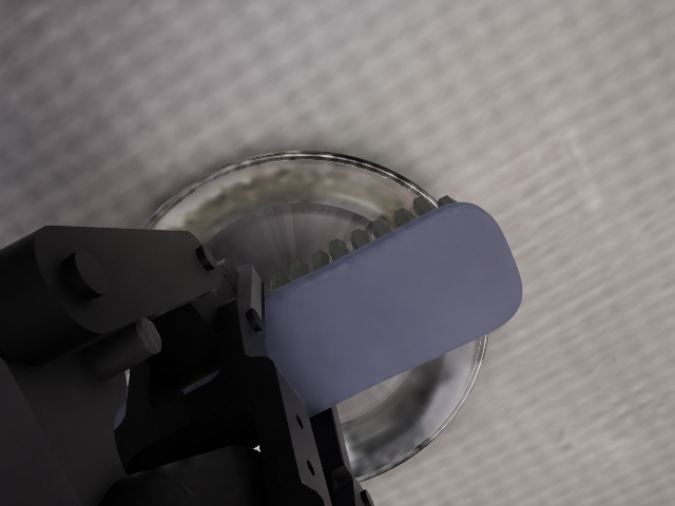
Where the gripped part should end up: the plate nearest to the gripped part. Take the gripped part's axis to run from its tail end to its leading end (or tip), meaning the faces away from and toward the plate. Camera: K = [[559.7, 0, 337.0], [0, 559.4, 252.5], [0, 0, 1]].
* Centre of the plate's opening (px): (304, 341)
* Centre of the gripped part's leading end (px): (337, 289)
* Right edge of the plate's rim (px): (482, 316)
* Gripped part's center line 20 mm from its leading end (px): (343, 316)
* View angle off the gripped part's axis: 23.8 deg
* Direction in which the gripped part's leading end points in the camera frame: [-0.09, -0.33, 0.94]
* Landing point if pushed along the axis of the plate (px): (333, 272)

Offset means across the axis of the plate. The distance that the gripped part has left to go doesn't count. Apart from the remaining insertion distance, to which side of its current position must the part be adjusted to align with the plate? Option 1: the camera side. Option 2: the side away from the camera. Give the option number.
2

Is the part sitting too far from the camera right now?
No

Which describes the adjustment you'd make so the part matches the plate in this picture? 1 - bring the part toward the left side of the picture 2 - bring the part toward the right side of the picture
1

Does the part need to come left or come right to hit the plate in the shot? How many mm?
Left, 13 mm
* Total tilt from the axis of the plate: 0.1 deg
